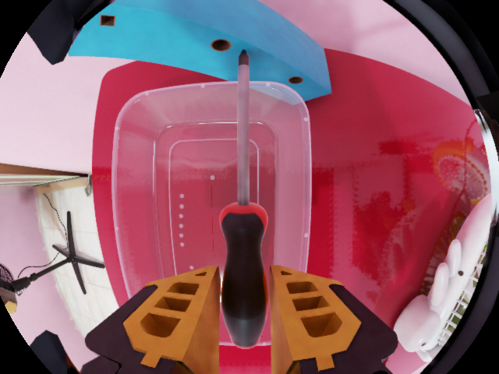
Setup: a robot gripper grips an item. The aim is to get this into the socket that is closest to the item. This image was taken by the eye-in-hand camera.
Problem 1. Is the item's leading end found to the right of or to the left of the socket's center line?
right
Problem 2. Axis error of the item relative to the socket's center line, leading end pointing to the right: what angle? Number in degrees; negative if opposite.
-1
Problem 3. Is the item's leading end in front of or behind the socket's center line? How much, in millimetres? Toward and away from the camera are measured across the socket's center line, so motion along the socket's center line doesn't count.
2.2 mm behind
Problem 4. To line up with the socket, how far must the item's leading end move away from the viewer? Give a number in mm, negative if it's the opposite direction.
-2.2
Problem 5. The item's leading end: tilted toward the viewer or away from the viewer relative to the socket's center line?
toward
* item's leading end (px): (243, 50)
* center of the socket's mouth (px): (220, 45)
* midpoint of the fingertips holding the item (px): (244, 271)
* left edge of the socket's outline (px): (211, 45)
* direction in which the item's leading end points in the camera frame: [0.00, -0.99, -0.15]
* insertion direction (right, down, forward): [0.00, -1.00, -0.03]
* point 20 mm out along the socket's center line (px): (217, 82)
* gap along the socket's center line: 0.6 mm
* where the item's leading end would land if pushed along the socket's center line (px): (243, 49)
